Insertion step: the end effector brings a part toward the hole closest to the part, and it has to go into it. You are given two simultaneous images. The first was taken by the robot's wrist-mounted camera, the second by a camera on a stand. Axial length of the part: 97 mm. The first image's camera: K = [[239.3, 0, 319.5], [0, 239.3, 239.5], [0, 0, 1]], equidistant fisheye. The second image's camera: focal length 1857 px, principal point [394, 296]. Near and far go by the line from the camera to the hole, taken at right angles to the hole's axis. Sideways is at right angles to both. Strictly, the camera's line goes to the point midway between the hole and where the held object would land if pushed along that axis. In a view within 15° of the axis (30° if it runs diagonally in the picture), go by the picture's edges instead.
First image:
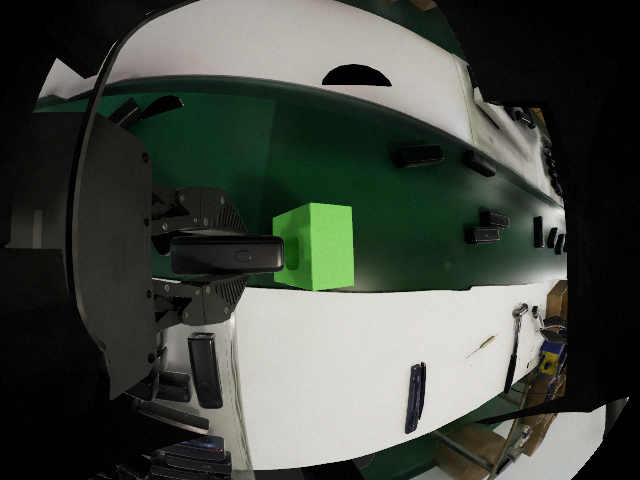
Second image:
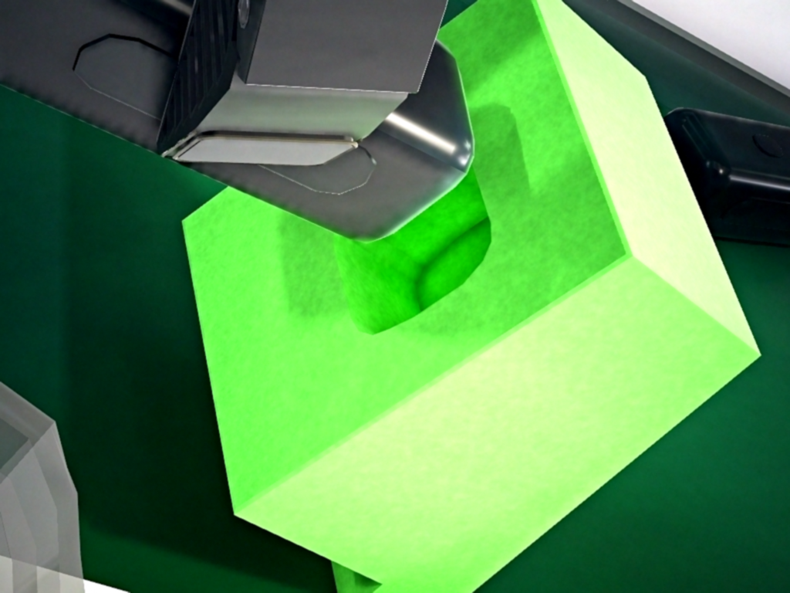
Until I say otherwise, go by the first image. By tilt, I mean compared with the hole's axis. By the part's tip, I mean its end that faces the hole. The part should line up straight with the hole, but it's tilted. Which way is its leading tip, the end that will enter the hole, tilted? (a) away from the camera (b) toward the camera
b
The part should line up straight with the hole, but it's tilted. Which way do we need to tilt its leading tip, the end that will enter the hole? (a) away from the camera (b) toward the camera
a
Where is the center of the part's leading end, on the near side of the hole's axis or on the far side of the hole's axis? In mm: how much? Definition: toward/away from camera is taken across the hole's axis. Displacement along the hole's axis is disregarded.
near side, 15 mm
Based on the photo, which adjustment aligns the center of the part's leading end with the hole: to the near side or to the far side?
far side
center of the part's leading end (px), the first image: [281, 252]
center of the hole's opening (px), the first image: [291, 252]
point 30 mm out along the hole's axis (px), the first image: [262, 253]
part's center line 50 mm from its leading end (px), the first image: [226, 254]
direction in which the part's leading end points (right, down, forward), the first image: [0.92, -0.01, 0.39]
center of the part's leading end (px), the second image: [417, 152]
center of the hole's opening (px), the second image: [409, 235]
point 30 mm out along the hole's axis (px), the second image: [306, 164]
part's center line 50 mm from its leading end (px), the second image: [198, 42]
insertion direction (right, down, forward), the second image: [0.61, 0.39, 0.68]
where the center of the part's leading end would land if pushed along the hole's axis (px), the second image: [472, 192]
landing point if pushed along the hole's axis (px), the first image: [298, 252]
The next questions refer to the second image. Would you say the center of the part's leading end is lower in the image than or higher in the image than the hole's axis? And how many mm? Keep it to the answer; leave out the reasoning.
higher, 13 mm
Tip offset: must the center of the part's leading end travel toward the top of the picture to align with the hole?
no
